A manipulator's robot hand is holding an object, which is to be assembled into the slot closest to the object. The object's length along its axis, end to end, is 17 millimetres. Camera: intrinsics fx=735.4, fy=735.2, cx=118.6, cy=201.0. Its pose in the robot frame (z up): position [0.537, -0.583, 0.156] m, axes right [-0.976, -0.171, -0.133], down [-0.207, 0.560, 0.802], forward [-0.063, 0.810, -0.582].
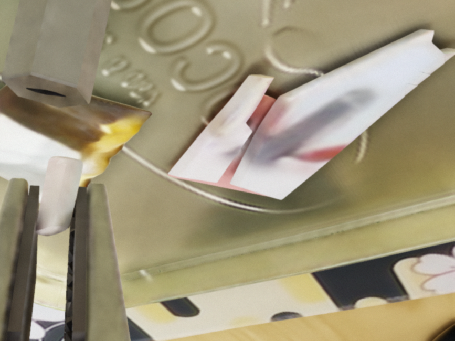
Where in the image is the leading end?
(67, 157)
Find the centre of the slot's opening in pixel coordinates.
(45, 92)
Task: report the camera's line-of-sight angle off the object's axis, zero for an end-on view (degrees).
73°
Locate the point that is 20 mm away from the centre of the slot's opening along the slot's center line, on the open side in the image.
(24, 187)
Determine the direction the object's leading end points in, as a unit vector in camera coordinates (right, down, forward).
[0.18, -0.95, 0.25]
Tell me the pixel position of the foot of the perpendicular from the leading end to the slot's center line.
(33, 146)
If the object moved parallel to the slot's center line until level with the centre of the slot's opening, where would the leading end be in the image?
(78, 104)
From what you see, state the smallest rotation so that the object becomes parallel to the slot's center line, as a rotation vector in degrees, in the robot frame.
[-4, 0, 0]
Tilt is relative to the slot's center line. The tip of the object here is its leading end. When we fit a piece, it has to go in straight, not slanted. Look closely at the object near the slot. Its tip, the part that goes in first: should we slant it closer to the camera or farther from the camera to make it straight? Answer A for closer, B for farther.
A
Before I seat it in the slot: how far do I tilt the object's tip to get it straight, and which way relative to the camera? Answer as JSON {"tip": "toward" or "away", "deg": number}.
{"tip": "toward", "deg": 4}
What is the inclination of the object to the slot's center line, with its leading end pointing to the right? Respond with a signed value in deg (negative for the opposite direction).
0
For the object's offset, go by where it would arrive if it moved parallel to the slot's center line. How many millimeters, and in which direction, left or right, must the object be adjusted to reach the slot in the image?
7 mm, left
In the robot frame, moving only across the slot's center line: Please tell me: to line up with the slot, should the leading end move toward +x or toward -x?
+x
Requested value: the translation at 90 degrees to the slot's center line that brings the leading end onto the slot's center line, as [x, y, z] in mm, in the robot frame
[6.9, -2.9, 1.4]
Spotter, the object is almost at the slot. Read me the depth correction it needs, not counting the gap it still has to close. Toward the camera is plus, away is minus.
+3 mm
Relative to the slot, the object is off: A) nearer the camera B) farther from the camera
B
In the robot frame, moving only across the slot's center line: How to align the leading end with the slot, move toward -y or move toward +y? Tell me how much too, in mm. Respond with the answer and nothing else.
-y, 3 mm
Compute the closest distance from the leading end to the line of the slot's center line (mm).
8 mm
